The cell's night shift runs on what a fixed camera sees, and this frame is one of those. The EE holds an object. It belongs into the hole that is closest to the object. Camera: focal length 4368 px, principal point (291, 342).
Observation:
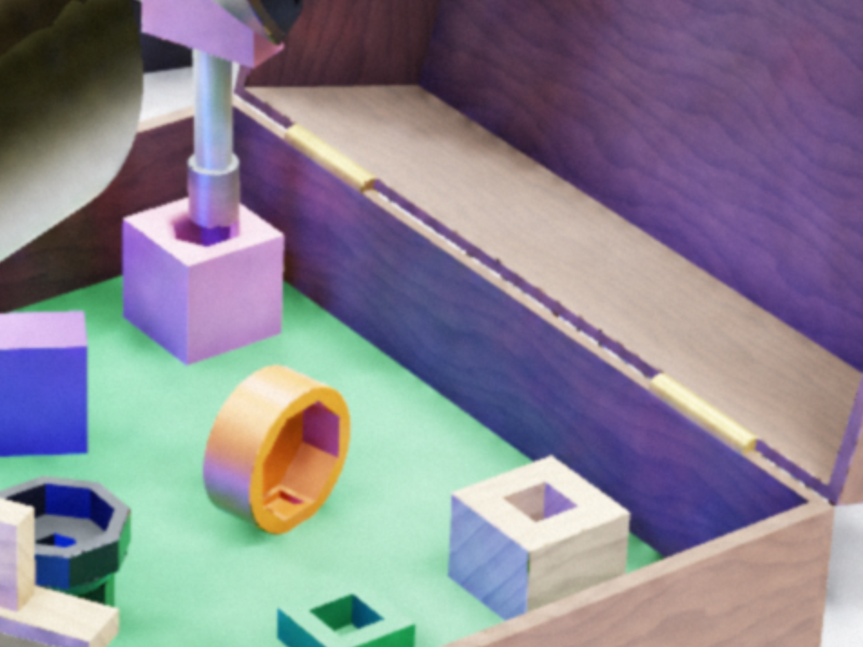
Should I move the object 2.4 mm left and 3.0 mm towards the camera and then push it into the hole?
Yes. It's already straight, so go ahead.
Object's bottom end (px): (214, 215)
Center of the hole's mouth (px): (203, 226)
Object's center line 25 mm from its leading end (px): (213, 117)
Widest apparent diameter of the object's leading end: 51 px
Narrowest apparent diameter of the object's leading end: 25 px
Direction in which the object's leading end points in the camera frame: [0.00, 0.85, 0.52]
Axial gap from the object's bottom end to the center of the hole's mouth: 1.0 mm
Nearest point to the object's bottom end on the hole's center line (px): (203, 222)
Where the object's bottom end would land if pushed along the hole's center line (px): (214, 219)
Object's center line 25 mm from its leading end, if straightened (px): (215, 116)
